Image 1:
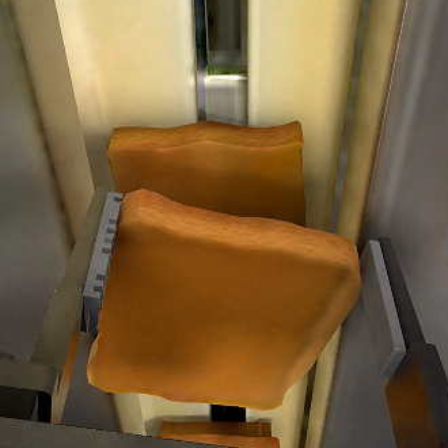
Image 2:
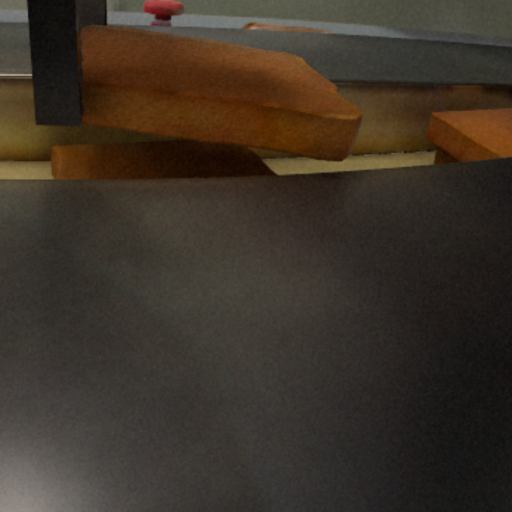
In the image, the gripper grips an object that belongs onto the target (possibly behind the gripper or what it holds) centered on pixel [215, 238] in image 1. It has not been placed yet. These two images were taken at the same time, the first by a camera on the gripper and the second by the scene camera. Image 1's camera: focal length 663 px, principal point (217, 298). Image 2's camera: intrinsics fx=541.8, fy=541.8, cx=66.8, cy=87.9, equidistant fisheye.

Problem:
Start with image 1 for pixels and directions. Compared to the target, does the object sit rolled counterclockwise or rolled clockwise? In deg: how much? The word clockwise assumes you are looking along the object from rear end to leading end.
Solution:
Clockwise, 18°
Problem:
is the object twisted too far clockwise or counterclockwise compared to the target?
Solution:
clockwise
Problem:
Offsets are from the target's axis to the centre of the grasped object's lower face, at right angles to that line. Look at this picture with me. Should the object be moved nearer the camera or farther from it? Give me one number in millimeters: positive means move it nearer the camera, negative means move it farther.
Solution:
+5 mm
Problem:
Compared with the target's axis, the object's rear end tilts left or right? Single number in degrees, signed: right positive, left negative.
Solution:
-1
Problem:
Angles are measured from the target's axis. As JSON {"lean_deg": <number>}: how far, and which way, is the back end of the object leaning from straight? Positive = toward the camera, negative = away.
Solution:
{"lean_deg": -3}
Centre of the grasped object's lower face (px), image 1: (213, 305)
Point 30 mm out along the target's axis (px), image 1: (213, 299)
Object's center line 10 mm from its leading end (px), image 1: (211, 329)
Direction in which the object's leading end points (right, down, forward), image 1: [0.05, -0.78, 0.63]
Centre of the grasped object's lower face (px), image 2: (196, 100)
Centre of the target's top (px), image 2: (173, 176)
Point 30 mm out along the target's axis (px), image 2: (182, 94)
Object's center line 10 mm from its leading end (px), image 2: (201, 71)
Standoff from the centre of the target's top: 28 mm
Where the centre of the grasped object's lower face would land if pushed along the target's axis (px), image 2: (187, 176)
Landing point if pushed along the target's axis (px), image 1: (215, 248)
